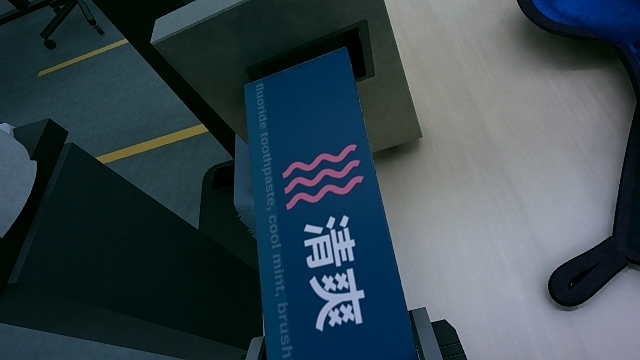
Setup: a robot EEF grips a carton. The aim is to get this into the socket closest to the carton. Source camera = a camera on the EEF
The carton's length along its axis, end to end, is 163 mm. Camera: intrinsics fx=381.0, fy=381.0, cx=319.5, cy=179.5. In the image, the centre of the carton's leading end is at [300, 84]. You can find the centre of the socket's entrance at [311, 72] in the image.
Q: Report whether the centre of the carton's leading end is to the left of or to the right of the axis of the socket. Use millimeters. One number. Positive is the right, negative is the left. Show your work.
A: Leading end at [300, 84], socket at [311, 72]
Gap along the axis ≈ 5.5 mm
Pushed straight in, it lands at [299, 76]
Its miss has a component of 12.2 px to the left
Scale that way ≈ 2.02 px/mm
Offset = 12.2 / 2.02 = 6.0 mm
So: -6.0
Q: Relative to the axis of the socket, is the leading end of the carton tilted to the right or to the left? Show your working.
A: Leading end at [300, 84]
50 mm back along its center line: [313, 175]
If it were straight, that would be at [307, 167]
The difference has a component of 4.7 px to the right
At about 2.34 px/mm, that's 4.7 / 2.34 = 2.0 mm
Its tail end leans asin(2.0 / 50) = 2° that way, so its leading end points to the left
So: Left
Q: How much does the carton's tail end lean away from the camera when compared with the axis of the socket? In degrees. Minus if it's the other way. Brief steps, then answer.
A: If it were straight, the carton would be seen about 43° from end-on
It's seen about 51° from end-on
Its tail end leans 51 - 43 = 8° further from the camera, so its leading end points nearer to the camera
So: 8
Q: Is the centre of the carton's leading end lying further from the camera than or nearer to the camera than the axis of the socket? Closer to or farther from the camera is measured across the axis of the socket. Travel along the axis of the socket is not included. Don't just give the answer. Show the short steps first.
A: Leading end at [300, 84], socket at [311, 72]
Gap along the axis ≈ 5.5 mm
Pushed straight in, it lands at [299, 76]
Its miss has a component of 3.4 px further from the camera
Scale that way ≈ 1.57 px/mm
Offset = 3.4 / 1.57 = 2.2 mm
So: Further
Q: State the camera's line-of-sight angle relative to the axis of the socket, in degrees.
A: 41
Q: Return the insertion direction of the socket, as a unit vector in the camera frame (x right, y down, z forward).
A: [-0.09, -0.83, 0.55]
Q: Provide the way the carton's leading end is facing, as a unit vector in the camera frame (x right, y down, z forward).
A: [-0.13, -0.90, 0.41]
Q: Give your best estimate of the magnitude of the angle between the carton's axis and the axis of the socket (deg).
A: 9
